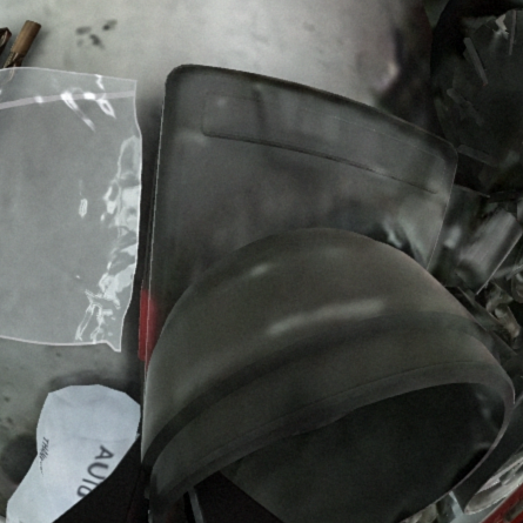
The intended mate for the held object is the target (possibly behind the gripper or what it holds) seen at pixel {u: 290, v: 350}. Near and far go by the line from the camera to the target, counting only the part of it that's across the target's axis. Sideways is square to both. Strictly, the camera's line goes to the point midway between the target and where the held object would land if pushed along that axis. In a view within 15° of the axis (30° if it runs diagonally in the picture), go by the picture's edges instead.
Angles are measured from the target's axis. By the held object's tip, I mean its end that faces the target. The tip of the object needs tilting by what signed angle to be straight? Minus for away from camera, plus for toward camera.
-3.8°
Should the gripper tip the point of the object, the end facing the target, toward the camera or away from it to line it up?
Away from it
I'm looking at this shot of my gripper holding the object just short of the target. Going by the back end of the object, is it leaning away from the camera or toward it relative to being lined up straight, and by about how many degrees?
Away from the camera, 3.8°
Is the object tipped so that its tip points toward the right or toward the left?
Its tip points toward the right.
